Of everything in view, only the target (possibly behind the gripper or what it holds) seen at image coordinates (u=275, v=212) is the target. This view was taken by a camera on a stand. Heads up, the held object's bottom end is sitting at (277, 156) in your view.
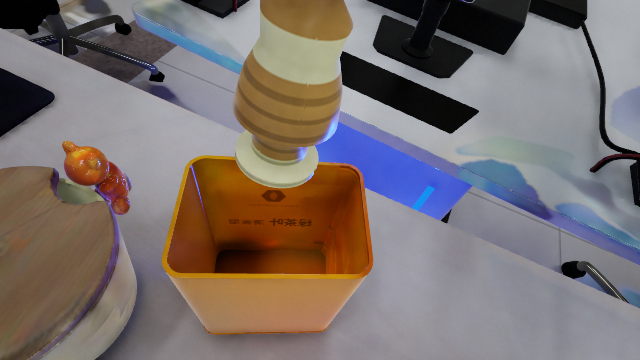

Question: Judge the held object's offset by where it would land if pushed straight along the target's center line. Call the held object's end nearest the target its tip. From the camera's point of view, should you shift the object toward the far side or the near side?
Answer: The near side
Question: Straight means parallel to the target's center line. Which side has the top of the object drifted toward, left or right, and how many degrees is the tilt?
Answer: Right, 6°
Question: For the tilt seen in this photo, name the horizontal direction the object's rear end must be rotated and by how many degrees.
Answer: Left, 6°
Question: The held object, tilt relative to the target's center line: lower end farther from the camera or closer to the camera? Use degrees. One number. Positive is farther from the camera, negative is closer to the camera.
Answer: -7
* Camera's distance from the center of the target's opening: 14.8 cm
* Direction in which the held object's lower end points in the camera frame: [-0.24, 0.65, 0.72]
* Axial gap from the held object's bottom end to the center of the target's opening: 34.6 mm
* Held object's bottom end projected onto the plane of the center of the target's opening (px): (274, 204)
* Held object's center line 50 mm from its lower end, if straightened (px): (284, 27)
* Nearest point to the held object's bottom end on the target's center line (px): (278, 165)
